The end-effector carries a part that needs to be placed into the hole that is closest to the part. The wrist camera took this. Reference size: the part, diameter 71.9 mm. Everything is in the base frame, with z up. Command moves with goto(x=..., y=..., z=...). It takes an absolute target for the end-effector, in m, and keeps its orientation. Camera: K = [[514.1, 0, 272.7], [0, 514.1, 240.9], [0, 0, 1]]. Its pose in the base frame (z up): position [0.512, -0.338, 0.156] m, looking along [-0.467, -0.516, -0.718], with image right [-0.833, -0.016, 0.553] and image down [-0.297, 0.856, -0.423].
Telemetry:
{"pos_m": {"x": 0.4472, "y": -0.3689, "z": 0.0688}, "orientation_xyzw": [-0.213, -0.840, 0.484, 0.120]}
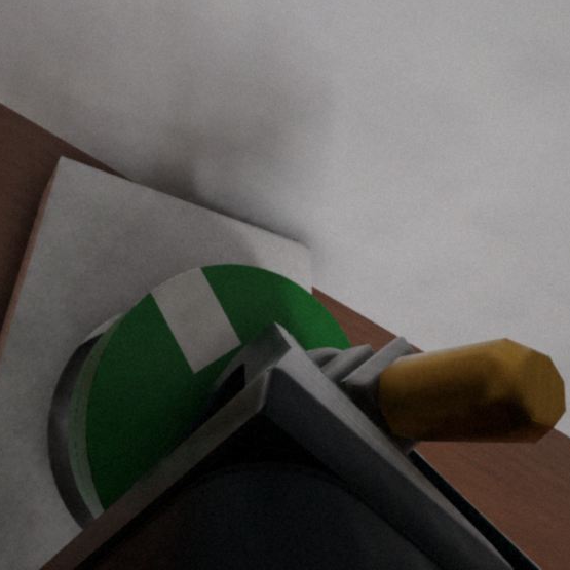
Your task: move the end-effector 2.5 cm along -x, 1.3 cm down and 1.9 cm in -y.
goto(x=0.4222, y=-0.3879, z=0.0558)
